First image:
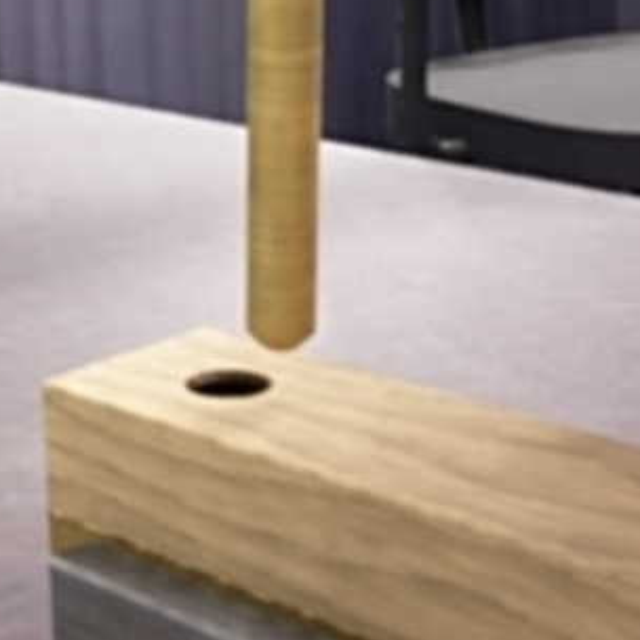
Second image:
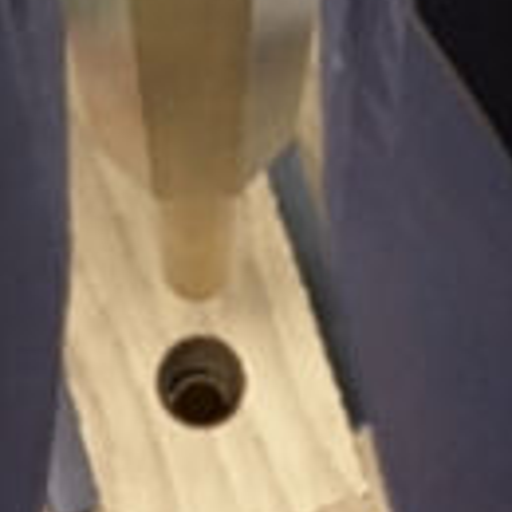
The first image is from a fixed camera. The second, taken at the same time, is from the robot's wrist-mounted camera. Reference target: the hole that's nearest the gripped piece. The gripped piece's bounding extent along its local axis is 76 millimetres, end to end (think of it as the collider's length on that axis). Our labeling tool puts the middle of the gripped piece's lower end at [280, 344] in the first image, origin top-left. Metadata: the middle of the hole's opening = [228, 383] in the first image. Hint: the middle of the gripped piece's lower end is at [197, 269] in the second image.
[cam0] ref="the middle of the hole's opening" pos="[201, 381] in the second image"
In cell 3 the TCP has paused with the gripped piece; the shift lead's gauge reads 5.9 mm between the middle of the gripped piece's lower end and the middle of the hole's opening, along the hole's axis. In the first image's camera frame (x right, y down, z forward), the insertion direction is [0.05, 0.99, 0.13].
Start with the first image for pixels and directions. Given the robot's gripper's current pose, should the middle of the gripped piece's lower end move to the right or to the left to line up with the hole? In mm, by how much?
left, 5 mm

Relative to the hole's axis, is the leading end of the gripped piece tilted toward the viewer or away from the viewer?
away

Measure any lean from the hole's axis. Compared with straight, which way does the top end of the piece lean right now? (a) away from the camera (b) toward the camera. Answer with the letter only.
b

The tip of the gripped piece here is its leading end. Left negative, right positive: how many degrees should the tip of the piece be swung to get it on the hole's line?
2°

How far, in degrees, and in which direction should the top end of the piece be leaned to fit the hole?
2° to the left

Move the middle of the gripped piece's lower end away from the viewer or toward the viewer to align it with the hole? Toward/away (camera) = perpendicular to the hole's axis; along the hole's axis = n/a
away

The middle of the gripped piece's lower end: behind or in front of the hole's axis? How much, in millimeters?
in front, 7 mm

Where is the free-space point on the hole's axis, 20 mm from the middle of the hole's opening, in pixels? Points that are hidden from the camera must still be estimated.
[219, 163]

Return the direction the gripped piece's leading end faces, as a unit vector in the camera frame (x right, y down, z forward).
[0.02, 0.98, 0.19]

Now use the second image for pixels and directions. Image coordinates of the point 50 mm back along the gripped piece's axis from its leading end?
[191, 57]

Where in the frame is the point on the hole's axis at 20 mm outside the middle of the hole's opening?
[203, 358]

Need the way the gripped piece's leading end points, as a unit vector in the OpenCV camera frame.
[0.00, 0.41, 0.91]

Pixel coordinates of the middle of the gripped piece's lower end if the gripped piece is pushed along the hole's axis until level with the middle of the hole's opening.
[196, 279]

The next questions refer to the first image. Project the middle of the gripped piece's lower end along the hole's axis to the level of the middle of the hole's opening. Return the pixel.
[282, 411]
